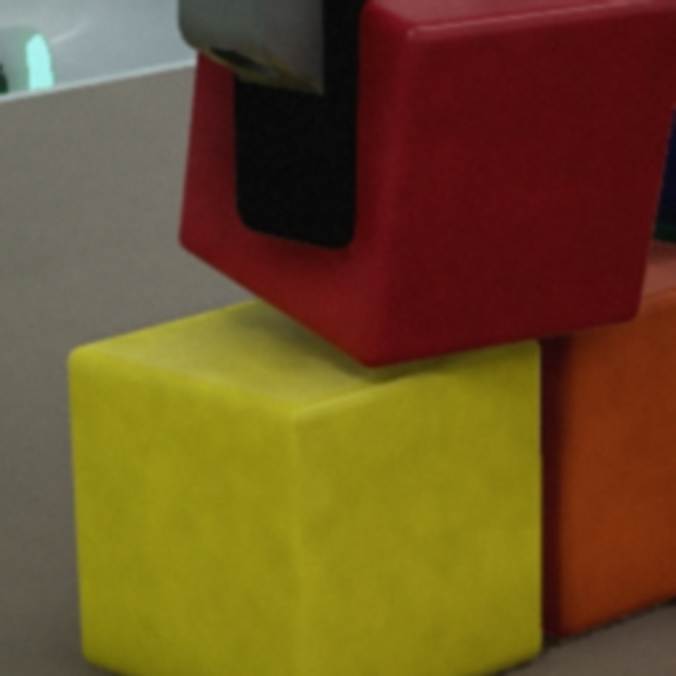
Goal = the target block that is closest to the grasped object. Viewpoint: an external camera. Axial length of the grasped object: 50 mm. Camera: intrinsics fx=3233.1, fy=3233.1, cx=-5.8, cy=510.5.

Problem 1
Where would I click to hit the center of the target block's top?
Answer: (301, 341)
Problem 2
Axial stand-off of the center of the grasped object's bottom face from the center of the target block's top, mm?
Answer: 5.3 mm
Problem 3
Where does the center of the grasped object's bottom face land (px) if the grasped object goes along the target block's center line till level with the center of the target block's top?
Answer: (404, 321)
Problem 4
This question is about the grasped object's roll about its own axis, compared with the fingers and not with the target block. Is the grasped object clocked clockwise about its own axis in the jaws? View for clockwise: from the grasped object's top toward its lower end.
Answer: Yes
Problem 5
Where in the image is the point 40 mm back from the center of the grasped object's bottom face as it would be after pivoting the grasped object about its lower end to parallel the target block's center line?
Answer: (399, 15)
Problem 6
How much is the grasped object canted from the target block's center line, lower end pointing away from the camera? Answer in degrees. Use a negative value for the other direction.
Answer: 8
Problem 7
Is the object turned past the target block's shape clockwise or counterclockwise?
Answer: clockwise
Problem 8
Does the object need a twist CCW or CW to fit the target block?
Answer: It needs a 9° twist CCW.
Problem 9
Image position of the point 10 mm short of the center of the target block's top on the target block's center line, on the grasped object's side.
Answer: (299, 274)
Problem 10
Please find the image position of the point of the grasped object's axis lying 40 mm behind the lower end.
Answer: (439, 25)
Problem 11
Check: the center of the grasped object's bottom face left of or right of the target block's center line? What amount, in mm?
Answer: Right, 15.1 mm
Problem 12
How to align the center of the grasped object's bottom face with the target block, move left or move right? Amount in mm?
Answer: Left, 15.1 mm
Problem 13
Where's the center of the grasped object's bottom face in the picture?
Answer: (403, 286)
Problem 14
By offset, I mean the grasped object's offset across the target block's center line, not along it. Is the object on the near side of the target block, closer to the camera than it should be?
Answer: No
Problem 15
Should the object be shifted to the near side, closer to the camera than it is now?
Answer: Yes
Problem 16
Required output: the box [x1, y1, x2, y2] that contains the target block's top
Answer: [62, 282, 545, 409]
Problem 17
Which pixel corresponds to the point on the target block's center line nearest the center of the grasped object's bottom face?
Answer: (300, 306)
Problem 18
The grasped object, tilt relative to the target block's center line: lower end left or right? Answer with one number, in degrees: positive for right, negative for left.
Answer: -8
